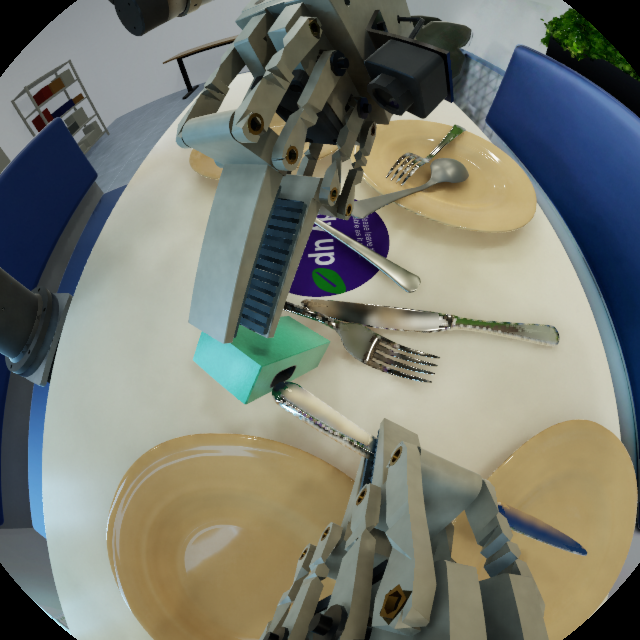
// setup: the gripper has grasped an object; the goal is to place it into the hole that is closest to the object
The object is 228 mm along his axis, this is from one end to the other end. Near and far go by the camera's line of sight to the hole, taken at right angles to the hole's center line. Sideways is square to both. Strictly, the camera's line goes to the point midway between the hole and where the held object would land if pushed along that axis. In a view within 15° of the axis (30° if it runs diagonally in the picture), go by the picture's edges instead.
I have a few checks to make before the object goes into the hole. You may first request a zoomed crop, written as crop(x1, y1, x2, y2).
crop(240, 310, 410, 480)
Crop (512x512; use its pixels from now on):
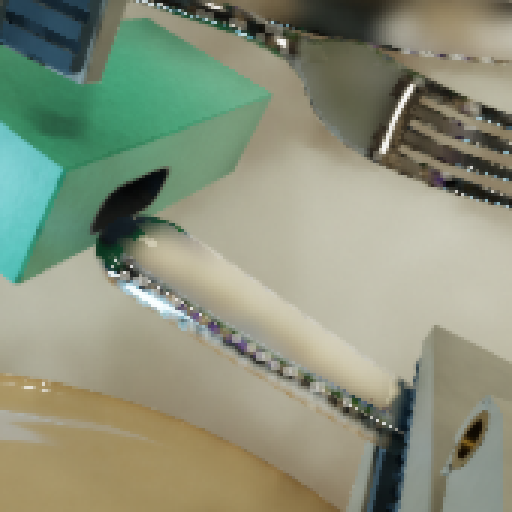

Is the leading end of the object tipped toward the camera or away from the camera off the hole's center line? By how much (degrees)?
0 degrees

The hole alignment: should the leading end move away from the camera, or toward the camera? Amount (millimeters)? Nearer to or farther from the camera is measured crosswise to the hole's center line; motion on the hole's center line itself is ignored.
Away, 3 mm

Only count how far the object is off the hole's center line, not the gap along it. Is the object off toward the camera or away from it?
toward

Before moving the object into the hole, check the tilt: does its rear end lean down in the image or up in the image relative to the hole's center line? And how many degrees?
0 degrees

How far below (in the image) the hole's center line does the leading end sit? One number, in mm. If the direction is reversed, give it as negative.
6

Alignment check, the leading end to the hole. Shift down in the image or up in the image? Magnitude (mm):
Up, 6 mm
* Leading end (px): (110, 228)
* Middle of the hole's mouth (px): (132, 197)
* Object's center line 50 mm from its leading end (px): (366, 398)
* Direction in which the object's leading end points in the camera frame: [-0.82, -0.49, 0.29]
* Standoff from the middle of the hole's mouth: 1 mm
